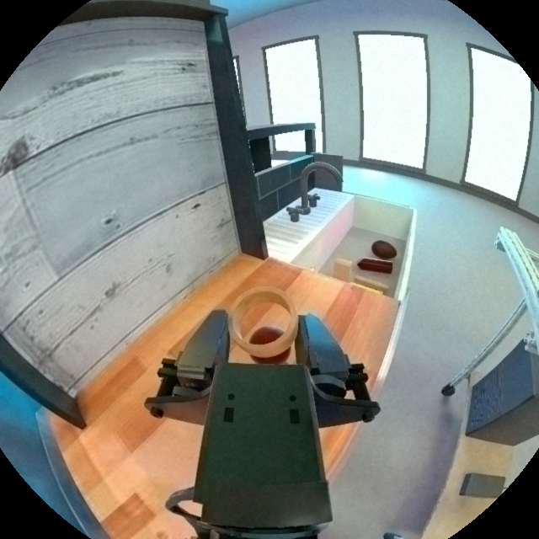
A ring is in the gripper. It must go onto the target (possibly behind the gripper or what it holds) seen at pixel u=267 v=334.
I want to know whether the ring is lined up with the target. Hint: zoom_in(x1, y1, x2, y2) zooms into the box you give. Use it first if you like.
zoom_in(200, 270, 320, 390)
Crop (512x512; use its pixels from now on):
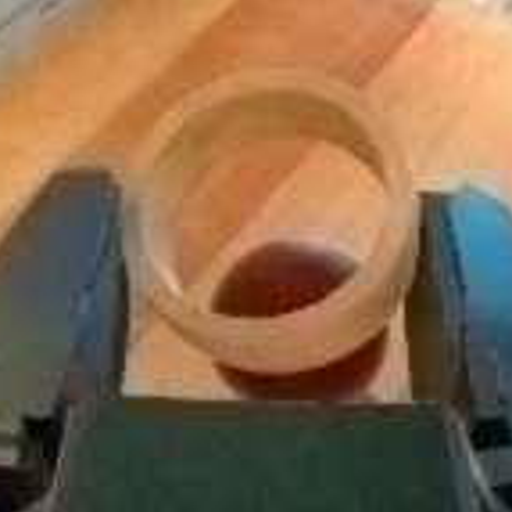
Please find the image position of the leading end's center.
[282, 239]
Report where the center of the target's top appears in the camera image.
[287, 273]
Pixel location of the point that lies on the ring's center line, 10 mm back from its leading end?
[268, 213]
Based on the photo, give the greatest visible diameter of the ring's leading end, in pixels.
276
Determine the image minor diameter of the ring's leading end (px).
250
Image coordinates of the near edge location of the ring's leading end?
[311, 370]
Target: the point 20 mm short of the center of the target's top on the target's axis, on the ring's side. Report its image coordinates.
[273, 191]
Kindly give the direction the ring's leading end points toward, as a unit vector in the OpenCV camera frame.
[0.18, 0.58, 0.79]
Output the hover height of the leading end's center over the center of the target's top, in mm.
9.8
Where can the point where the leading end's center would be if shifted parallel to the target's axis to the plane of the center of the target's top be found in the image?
[289, 277]
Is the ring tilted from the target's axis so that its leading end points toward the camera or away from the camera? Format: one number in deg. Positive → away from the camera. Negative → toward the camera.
14
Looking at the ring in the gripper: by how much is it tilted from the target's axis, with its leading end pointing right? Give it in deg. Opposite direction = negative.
7
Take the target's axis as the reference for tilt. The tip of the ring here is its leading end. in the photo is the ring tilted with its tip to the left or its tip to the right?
right
